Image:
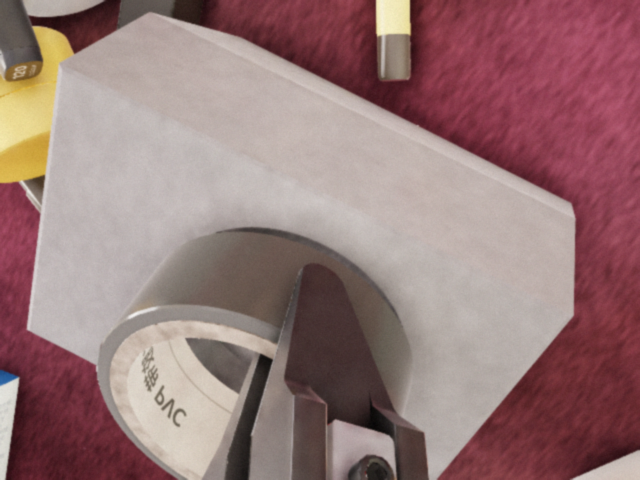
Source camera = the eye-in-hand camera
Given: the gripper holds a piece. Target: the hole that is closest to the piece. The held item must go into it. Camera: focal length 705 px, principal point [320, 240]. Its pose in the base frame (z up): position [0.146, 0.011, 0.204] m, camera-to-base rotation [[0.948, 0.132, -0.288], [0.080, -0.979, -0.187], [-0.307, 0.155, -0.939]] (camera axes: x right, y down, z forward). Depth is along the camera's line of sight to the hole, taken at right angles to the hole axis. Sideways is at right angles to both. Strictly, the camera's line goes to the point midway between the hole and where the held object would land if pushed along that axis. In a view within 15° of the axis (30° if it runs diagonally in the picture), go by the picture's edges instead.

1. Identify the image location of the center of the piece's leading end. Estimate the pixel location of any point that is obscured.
[276, 343]
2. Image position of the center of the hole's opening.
[280, 337]
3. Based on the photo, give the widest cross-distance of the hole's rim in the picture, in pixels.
259
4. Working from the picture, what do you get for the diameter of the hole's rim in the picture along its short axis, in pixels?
182
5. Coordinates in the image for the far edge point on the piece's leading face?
[238, 413]
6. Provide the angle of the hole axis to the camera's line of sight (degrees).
46
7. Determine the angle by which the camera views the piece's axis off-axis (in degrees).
50
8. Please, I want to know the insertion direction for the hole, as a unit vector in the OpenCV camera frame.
[0.30, -0.53, 0.79]
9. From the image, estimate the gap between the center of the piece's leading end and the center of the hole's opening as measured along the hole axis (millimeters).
10.2
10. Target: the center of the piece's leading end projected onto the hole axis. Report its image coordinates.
[264, 368]
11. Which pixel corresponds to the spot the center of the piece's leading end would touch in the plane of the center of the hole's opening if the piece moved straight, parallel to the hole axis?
[292, 312]
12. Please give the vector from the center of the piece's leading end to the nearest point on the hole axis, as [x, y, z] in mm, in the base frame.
[-3.4, -7.2, -3.0]
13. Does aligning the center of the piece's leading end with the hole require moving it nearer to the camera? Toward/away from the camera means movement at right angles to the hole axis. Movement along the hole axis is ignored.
no
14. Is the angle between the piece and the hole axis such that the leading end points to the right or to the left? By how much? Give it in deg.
2 degrees left
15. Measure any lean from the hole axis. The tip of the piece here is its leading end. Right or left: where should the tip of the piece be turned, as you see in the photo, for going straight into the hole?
right
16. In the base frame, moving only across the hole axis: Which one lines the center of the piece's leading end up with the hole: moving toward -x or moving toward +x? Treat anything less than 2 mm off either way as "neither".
-x
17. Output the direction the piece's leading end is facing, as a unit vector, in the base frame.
[-0.02, 0.46, -0.89]
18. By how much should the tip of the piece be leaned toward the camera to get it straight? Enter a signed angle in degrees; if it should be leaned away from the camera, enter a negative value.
-4°
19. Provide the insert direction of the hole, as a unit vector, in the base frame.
[-0.02, 0.40, -0.92]
